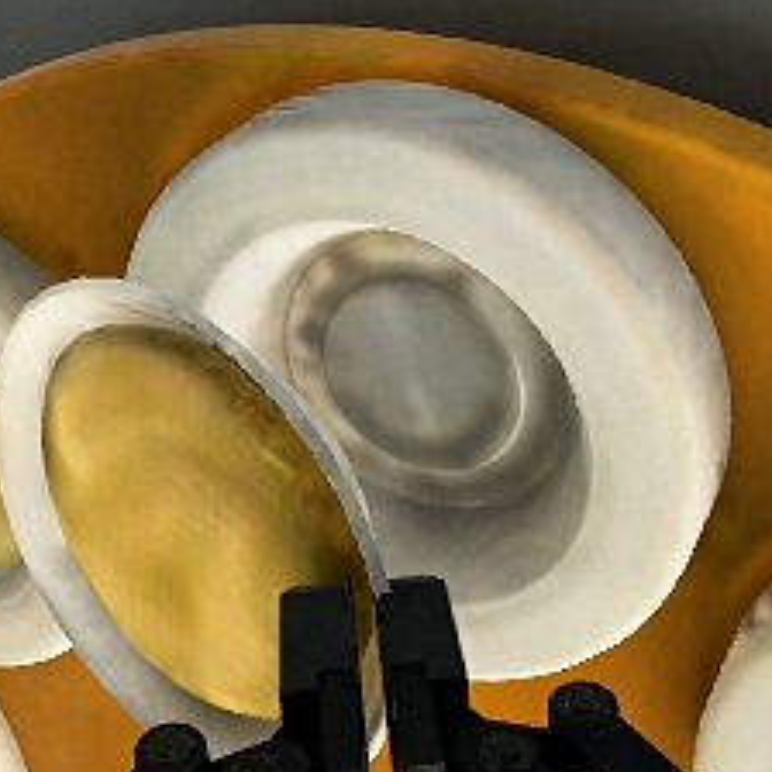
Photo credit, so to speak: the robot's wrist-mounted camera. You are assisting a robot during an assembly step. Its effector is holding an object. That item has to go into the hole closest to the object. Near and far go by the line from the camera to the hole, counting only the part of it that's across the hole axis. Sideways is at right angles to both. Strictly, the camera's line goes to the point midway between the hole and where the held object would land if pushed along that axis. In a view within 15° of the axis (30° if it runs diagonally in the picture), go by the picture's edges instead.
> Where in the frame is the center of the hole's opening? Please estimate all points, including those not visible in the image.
(382, 424)
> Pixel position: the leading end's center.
(245, 496)
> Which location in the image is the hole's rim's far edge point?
(278, 531)
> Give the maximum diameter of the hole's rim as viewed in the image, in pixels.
438 px
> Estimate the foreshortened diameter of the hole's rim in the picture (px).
325 px
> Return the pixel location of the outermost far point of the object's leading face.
(180, 571)
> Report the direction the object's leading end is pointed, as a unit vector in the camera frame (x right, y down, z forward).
[0.64, -0.33, 0.70]
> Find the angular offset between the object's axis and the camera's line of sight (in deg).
54°
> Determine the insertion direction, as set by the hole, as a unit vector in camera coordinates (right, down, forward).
[0.47, -0.39, 0.79]
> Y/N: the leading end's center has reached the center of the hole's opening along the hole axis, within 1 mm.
No
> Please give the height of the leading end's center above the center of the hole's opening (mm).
37 mm
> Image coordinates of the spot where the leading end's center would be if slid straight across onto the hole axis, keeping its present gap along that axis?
(263, 554)
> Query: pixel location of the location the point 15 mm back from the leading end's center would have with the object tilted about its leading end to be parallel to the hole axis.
(185, 556)
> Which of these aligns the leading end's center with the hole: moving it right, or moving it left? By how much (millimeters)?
Right, 7 mm
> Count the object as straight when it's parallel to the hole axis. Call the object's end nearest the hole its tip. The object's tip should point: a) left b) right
a
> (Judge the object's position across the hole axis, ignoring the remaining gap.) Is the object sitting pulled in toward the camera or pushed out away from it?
Pulled in toward the camera, 6 mm.
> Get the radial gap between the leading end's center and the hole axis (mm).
9 mm
